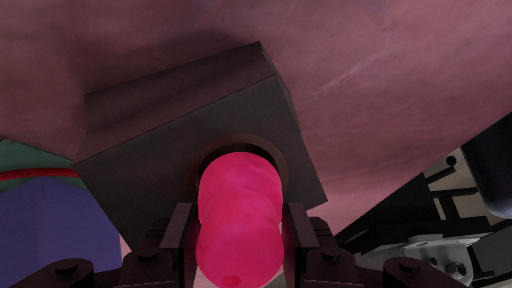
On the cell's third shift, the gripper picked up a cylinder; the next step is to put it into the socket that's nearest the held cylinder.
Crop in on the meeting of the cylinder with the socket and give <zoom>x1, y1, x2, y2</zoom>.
<zoom>100, 58, 330, 288</zoom>
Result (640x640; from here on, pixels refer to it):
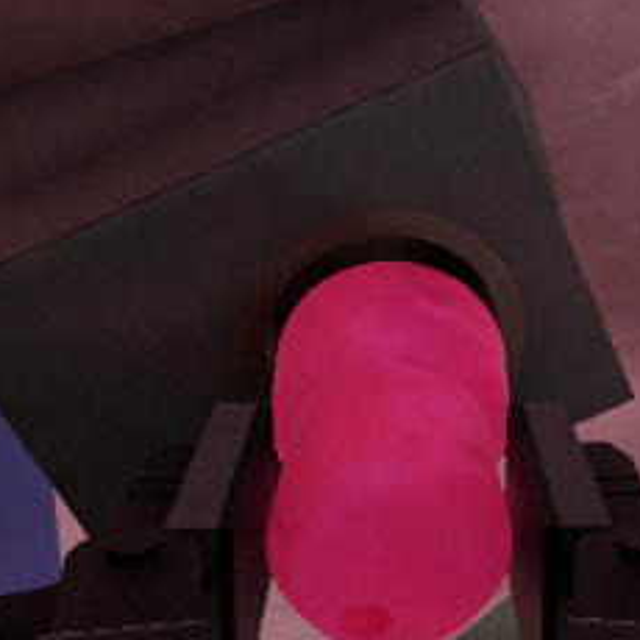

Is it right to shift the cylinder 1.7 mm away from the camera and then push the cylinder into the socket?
Not yet. Swing the cylinder's tail end 6.5° right, pivoting on its leading end. Then make that move, and push it straight in.

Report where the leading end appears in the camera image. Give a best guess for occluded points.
[391, 357]

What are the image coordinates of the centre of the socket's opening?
[384, 342]

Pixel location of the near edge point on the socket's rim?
[361, 238]

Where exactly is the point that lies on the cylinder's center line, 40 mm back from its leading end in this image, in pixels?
[389, 527]

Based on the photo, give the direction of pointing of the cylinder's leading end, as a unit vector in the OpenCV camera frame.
[-0.03, -0.42, 0.91]

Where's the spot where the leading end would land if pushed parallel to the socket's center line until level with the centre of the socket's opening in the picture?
[385, 331]

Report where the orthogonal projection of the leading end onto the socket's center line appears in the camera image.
[390, 368]
